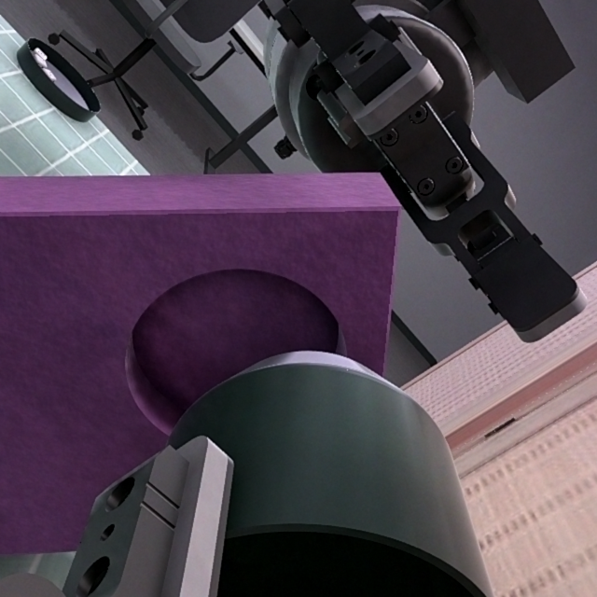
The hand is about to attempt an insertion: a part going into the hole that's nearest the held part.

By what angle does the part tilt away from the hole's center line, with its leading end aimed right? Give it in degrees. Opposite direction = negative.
7

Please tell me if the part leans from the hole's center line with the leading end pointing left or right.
right

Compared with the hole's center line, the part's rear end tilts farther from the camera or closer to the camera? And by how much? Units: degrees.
farther, 1°

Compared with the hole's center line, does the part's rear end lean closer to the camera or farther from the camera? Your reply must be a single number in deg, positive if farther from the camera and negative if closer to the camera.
1

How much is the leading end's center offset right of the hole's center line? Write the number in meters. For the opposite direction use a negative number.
0.0188

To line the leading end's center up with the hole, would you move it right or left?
left

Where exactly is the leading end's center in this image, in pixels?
(308, 424)

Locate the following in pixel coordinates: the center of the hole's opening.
(238, 368)

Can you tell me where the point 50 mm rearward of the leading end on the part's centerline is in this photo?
(304, 580)

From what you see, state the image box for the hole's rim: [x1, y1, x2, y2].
[126, 269, 347, 453]

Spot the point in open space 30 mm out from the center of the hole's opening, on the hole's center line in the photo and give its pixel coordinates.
(240, 430)

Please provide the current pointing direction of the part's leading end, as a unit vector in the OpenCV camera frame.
[0.03, -0.50, 0.87]

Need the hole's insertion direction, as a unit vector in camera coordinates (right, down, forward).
[-0.10, -0.47, 0.88]

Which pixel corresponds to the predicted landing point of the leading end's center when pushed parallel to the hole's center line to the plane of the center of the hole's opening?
(298, 363)

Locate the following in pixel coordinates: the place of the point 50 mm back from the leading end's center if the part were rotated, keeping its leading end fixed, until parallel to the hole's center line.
(334, 575)

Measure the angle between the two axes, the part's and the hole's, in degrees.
8°
